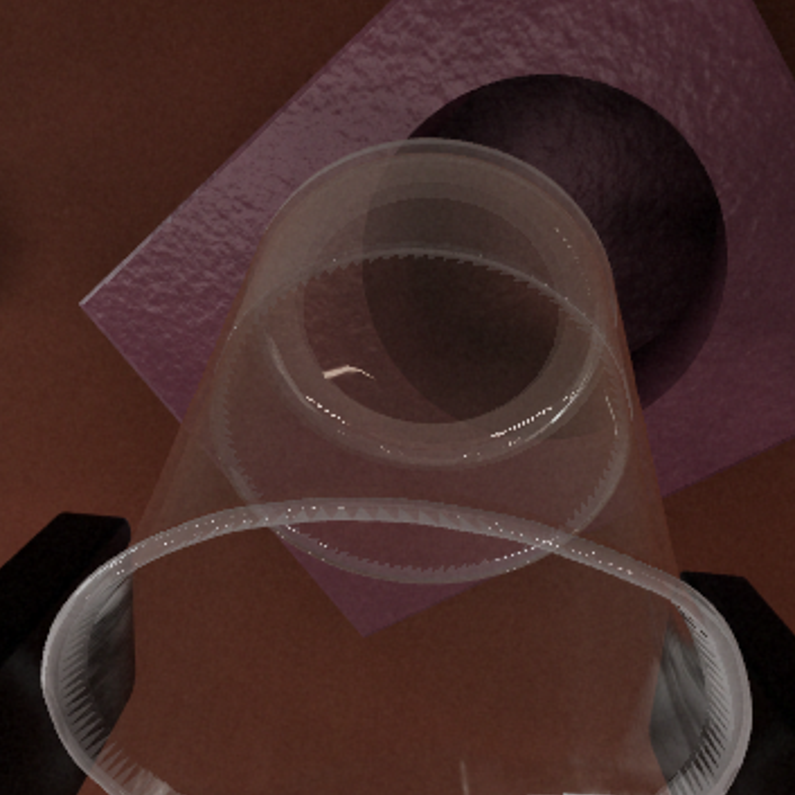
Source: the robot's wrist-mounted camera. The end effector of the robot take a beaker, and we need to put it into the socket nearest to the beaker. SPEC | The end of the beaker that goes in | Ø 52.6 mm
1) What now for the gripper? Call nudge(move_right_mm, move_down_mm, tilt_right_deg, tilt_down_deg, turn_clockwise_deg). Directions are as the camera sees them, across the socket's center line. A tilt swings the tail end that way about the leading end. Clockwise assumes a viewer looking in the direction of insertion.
nudge(13.8, -4.5, -11, -12, 0)
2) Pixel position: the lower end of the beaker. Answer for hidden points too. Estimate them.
(430, 316)
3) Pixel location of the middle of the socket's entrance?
(533, 277)
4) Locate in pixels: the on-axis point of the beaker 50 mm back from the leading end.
(406, 567)
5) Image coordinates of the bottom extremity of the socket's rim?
(520, 439)
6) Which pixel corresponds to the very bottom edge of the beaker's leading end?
(428, 452)
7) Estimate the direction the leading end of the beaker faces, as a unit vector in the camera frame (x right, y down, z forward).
[0.07, -0.69, 0.72]
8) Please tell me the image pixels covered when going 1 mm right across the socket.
6.8
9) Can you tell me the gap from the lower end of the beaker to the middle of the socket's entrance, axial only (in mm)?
8 mm
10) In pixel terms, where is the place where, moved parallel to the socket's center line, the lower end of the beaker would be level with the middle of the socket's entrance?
(442, 299)
